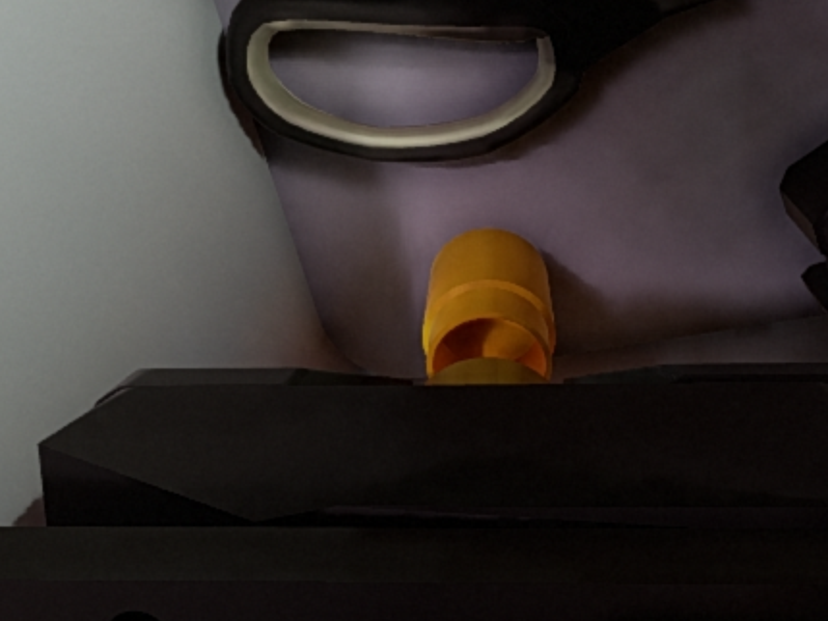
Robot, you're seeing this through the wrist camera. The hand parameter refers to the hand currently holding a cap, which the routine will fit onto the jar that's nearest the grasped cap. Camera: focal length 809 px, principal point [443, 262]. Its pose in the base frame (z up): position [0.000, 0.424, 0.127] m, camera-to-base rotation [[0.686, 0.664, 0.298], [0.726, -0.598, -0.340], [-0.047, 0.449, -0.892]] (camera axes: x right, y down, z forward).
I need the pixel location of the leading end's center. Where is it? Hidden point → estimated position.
[488, 432]
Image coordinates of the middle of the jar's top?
[488, 366]
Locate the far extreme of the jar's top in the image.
[488, 417]
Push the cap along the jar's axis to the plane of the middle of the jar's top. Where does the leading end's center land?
[488, 367]
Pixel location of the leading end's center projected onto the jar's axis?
[488, 430]
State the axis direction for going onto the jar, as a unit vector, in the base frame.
[0.00, 0.00, -1.00]
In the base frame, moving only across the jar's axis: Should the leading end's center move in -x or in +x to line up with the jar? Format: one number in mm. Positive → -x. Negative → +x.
0
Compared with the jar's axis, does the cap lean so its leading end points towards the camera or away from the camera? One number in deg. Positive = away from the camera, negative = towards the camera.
9
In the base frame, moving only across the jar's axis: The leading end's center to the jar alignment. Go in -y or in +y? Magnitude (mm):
0 mm
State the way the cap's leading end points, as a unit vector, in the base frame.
[0.12, -0.10, -0.99]
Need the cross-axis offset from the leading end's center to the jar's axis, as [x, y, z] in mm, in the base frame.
[-0.2, 0.3, 0.0]
